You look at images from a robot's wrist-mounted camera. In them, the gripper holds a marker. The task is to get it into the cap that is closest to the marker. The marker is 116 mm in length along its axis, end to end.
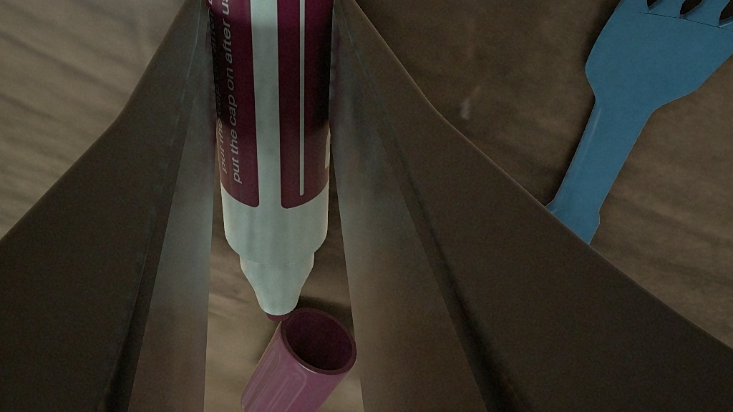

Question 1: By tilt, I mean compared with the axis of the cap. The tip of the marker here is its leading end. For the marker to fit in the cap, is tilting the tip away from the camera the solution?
No
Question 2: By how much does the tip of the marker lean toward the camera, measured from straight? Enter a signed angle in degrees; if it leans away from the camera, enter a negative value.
-15°
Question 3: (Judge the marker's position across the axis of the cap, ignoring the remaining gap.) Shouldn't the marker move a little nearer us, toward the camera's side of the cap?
No
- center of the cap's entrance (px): (319, 340)
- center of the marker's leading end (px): (278, 316)
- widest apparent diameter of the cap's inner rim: 73 px
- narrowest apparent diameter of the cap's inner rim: 50 px
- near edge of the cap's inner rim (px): (306, 362)
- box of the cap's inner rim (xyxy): [285, 311, 352, 370]
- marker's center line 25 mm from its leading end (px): (276, 224)
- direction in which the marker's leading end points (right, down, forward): [-0.06, 0.72, 0.69]
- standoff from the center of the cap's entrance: 2.7 mm
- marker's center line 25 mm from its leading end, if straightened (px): (334, 224)
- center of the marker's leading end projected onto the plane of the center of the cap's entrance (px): (273, 325)
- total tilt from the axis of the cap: 24 deg
